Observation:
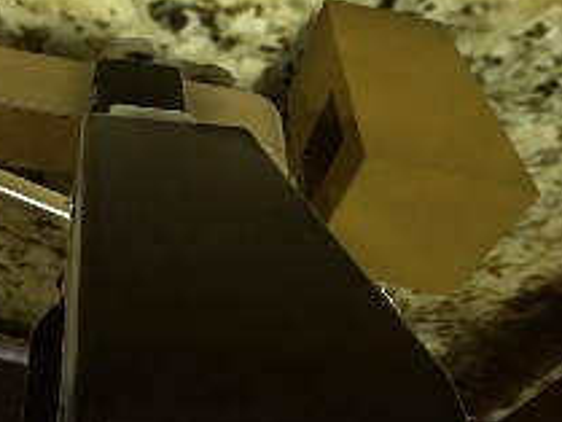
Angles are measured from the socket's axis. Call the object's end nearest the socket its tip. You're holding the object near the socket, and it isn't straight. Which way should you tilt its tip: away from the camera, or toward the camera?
toward
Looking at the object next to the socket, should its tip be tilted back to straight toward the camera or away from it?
Its tip should be tilted back toward the camera.
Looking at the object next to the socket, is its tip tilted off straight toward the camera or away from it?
Its tip is tilted off away from the camera.
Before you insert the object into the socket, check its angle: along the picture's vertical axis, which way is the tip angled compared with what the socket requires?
Up
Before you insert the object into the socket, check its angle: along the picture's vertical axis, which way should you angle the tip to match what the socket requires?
Down
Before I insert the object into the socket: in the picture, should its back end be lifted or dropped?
Lifted
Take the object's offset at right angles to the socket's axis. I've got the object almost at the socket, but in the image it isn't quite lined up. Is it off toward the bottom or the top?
bottom
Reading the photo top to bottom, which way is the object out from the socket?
Toward the bottom
